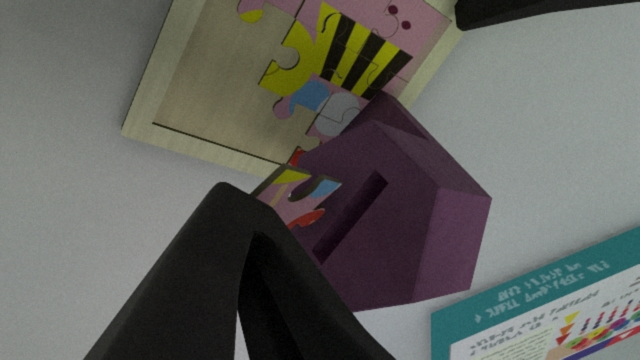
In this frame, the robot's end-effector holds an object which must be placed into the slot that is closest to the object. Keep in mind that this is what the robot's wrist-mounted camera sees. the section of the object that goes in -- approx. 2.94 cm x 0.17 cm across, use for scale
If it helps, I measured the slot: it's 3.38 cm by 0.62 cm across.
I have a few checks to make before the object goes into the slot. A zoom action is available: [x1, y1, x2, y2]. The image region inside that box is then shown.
[200, 80, 440, 320]
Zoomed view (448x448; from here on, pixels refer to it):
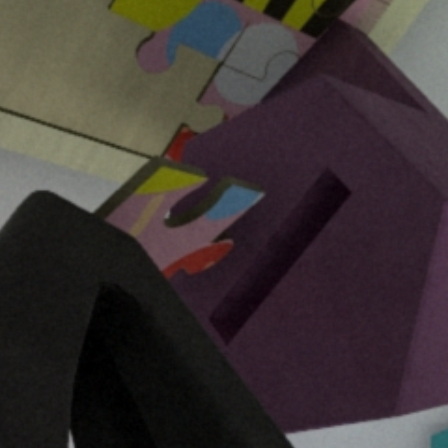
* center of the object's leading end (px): (220, 253)
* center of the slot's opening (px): (275, 259)
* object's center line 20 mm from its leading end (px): (155, 249)
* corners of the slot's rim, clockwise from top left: (327, 166), (352, 192), (226, 346), (207, 317)
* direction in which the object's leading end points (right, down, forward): [0.45, 0.10, 0.89]
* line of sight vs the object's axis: 27 degrees
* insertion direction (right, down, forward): [0.66, 0.10, 0.74]
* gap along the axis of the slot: 3 mm
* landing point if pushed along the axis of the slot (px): (232, 253)
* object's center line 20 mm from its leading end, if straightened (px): (127, 247)
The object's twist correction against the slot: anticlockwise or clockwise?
The twist correction is anticlockwise.
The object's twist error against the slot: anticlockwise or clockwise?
The twist error is clockwise.
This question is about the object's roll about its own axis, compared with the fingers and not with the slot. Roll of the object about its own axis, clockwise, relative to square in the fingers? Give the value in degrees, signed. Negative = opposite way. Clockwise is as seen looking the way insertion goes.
1
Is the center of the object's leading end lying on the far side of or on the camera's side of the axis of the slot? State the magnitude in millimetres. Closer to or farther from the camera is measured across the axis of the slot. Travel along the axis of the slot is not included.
far side, 9 mm
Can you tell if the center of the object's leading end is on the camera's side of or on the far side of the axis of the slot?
far side
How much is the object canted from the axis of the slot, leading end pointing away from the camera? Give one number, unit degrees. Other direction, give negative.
15
